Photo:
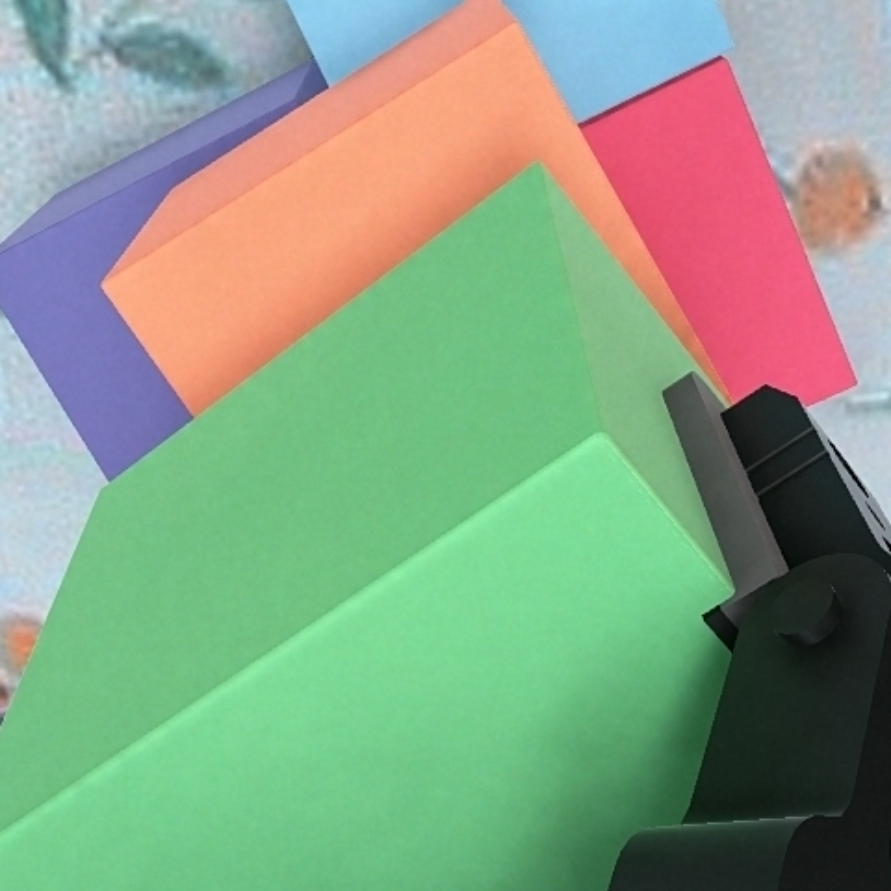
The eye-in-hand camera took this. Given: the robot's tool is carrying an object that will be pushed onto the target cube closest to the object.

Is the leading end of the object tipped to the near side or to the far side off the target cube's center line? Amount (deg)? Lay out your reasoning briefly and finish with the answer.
If it were straight, the object would be seen about 25° from end-on
It's seen about 31° from end-on
Its tail end leans 31 - 25 = 6° to the far side, so its leading end points to the near side
Answer: Near side, 6°

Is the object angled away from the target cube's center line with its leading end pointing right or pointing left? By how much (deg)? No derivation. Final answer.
Right, 1°

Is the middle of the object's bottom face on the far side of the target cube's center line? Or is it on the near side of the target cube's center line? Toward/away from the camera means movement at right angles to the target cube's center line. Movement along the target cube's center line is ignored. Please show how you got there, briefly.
Leading end at (476, 527), target cube at (429, 359)
Gap along the axis ≈ 30.0 mm
Pushed straight on, it lands at (467, 444)
Its miss has a component of 87.5 px to the far side
Scale that way ≈ 6.32 px/mm
Offset = 87.5 / 6.32 = 13.8 mm
Answer: Far side

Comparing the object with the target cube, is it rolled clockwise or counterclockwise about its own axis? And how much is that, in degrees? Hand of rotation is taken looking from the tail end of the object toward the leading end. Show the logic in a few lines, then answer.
Across its leading end, its midline runs from (272, 663) to (706, 374)
Matched to the target cube, that would run from (253, 642) to (723, 400)
So it's rolled about 7° counterclockwise
Answer: Counterclockwise, 7°
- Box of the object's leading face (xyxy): [97, 157, 853, 817]
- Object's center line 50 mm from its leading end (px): (491, 780)
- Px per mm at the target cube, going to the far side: 6.5
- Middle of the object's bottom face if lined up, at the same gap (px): (433, 432)
